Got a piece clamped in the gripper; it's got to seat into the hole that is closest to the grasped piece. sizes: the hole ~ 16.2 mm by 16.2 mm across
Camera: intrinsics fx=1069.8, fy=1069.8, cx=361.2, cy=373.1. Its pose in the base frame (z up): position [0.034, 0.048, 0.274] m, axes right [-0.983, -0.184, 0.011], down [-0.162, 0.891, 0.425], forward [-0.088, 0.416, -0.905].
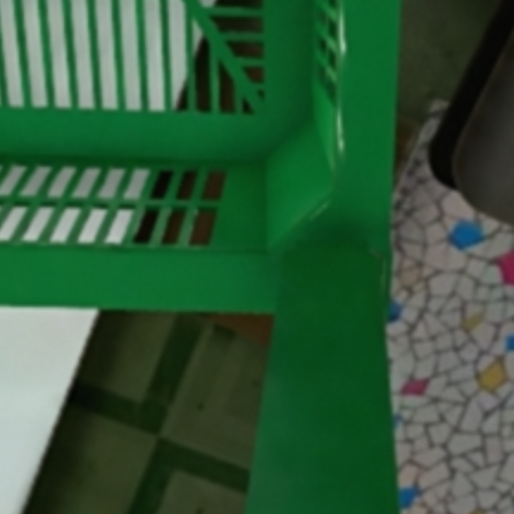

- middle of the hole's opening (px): [347, 285]
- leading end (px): [333, 275]
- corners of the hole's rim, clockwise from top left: [311, 249], [386, 251], [383, 320], [310, 319]
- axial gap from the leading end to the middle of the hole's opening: 6.1 mm
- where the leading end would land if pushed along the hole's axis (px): [333, 265]
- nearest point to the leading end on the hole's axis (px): [347, 295]
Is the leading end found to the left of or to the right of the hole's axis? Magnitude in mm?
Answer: 3.2 mm left
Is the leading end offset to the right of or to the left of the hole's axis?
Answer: left
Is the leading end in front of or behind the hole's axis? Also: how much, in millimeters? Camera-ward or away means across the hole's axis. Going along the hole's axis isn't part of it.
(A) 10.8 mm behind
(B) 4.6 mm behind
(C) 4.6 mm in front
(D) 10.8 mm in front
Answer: C
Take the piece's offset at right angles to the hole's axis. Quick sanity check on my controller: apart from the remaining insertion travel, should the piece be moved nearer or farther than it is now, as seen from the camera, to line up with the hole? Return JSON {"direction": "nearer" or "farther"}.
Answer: {"direction": "farther"}
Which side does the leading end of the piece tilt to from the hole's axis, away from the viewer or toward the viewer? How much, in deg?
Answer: 1° toward
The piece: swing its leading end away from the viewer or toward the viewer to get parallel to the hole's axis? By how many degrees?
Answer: 1° away
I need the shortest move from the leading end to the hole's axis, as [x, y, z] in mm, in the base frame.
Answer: [-3.9, 4.0, 0.0]
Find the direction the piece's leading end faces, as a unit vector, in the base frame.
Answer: [0.01, -0.02, -1.00]
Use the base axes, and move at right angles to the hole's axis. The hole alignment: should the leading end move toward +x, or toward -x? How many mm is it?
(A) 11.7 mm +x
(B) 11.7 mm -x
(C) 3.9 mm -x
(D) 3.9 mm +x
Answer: C
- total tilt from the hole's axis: 1°
